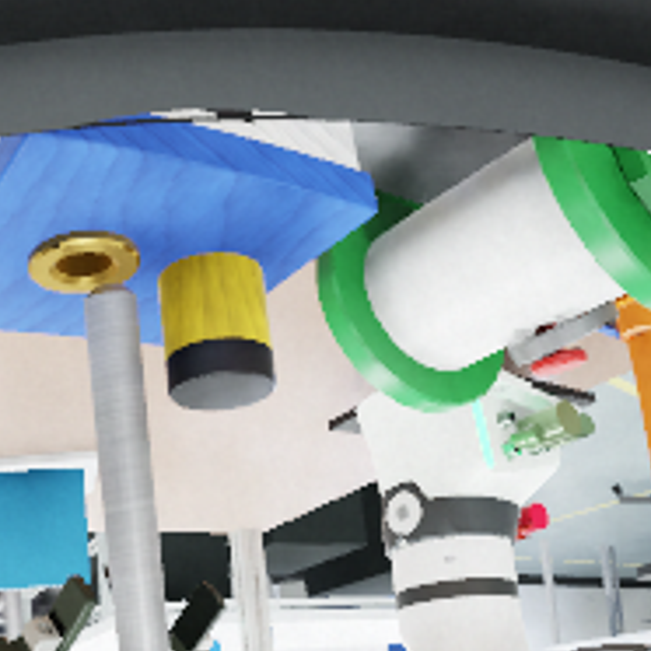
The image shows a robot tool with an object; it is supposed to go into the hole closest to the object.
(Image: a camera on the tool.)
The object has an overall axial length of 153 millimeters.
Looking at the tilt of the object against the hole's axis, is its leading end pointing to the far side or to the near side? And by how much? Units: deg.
near side, 16°
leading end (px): (109, 286)
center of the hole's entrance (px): (84, 269)
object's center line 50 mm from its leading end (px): (139, 610)
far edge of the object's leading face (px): (109, 291)
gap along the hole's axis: 0.0034 m
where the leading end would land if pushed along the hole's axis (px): (107, 267)
